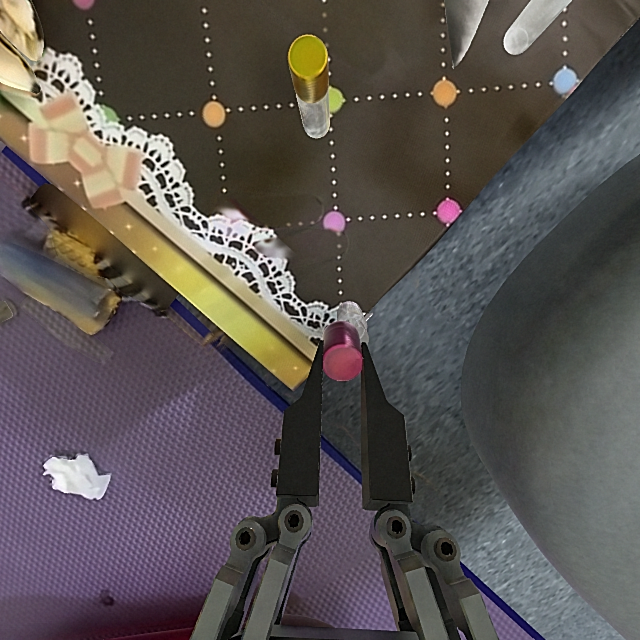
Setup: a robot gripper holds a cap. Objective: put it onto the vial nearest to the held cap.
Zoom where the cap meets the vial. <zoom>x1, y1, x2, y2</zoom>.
<zoom>290, 290, 390, 390</zoom>
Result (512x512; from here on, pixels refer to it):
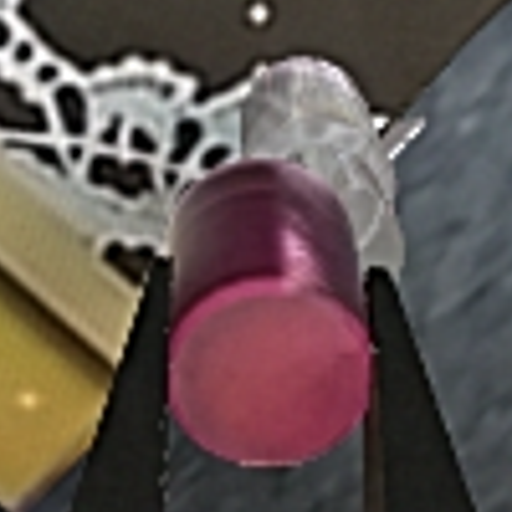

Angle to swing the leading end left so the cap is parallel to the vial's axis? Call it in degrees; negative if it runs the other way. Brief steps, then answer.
Leading end at (260, 244)
20 mm back along its center line: (268, 355)
If it were straight, that would be at (266, 301)
The difference has a component of 2.7 px right
At about 12.75 px/mm, that's 2.7 / 12.75 = 0.2 mm
Its tail end leans asin(0.2 / 20) = 1° that way, so its leading end points left
=> -1

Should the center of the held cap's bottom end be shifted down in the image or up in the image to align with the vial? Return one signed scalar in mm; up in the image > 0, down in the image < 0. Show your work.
Leading end at (260, 244), vial at (335, 250)
Gap along the axis ≈ 6.2 mm
Pushed straight on, it lands at (258, 229)
Its miss has a component of 20.5 px up in the image
Scale that way ≈ 10.54 px/mm
Offset = 20.5 / 10.54 = 1.9 mm
=> -1.9

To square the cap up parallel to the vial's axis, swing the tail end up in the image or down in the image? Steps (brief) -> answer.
Leading end at (260, 244)
20 mm back along its center line: (268, 355)
If it were straight, that would be at (266, 301)
The difference has a component of 56.3 px down in the image
At about 12.32 px/mm, that's 56.3 / 12.32 = 4.6 mm
Its tail end leans asin(4.6 / 20) = 13° that way, so its leading end points up in the image
=> Up

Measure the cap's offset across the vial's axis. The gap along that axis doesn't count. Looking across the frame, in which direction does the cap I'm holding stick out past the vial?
To the left.

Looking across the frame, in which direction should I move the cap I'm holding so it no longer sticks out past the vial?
To the right.
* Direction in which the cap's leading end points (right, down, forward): [0.02, -0.39, 0.92]
